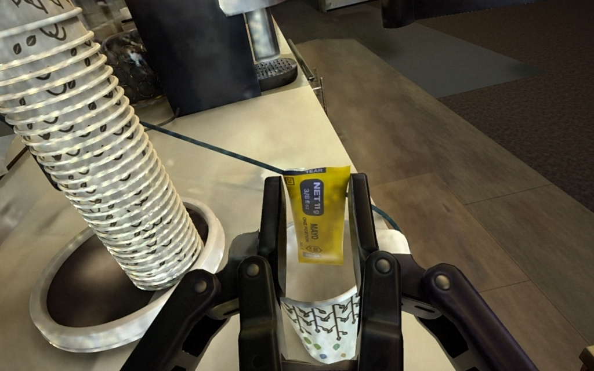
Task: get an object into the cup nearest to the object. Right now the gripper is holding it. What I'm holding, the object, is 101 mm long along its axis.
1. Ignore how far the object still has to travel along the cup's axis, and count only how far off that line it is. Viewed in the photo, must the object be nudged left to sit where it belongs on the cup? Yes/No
Yes
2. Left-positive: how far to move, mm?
2.2 mm
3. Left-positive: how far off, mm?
-2.2 mm
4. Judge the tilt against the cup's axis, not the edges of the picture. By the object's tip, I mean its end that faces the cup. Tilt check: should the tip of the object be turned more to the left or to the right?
right
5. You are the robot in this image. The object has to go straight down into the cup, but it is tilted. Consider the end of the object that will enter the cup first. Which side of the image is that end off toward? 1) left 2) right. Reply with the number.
1
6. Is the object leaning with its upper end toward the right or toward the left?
Its upper end is leaning toward the right.
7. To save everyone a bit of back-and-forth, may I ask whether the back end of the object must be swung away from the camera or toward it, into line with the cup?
Away
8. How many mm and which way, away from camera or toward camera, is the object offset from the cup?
25.9 mm toward the camera.
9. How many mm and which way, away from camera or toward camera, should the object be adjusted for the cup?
25.9 mm away from the camera.
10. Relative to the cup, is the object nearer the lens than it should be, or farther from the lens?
Nearer
